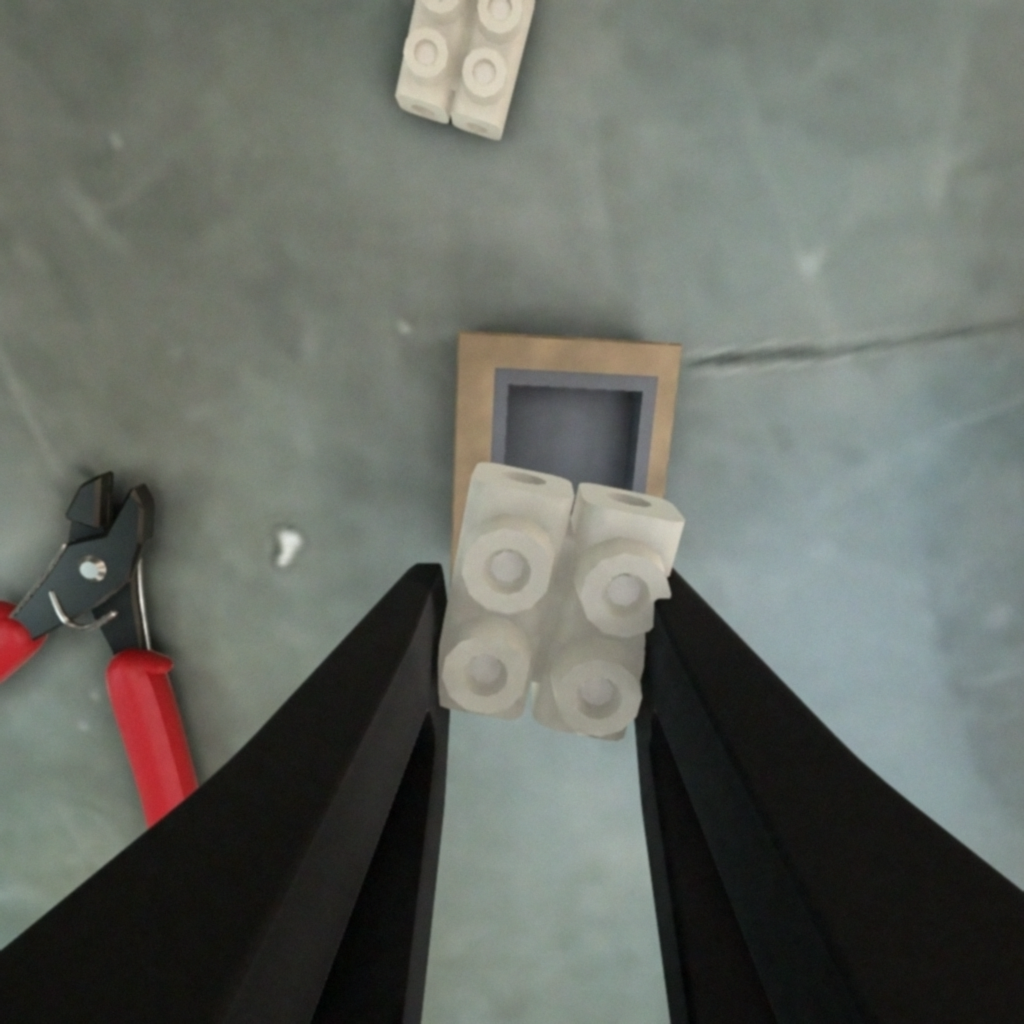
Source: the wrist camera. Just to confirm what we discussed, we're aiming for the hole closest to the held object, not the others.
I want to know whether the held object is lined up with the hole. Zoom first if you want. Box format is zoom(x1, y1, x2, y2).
zoom(290, 240, 740, 690)
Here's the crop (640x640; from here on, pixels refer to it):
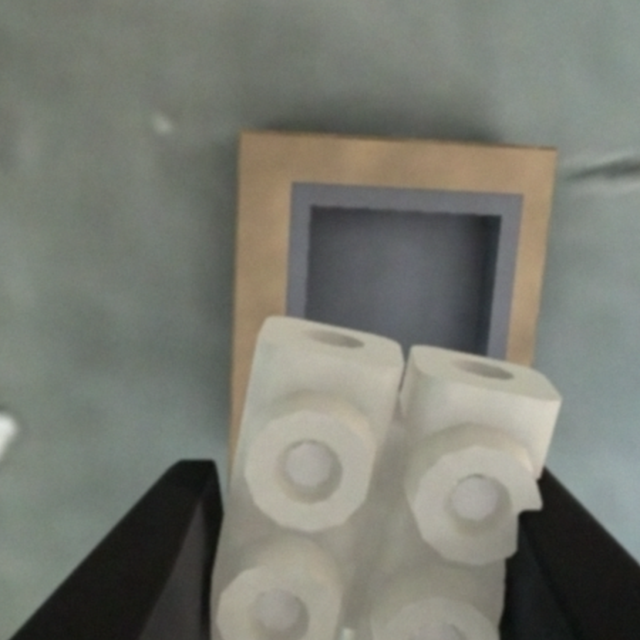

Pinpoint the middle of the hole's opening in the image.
[398, 315]

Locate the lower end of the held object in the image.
[370, 484]

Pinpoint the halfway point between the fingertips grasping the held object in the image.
[355, 514]

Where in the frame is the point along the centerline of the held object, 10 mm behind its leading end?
[373, 535]

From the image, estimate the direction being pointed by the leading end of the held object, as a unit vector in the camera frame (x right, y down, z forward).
[0.04, -0.25, 0.97]

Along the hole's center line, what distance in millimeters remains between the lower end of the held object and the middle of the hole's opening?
Unclear from nearly end-on: roughly 48 to 61 mm. A look from the side would help.

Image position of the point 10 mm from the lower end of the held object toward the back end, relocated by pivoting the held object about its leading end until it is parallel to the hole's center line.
[381, 538]

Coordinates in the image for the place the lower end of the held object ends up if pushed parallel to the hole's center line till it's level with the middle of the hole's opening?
[341, 342]

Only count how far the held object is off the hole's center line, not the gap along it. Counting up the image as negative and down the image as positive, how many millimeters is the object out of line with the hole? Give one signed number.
+3.5 mm

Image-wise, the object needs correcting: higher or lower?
Higher

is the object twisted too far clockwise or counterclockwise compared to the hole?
clockwise

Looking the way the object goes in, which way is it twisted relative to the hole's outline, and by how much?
Clockwise, 8°

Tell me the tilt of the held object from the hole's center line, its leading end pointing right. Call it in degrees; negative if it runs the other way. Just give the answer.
3

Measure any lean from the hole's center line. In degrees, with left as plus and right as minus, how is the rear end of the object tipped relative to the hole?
+3°
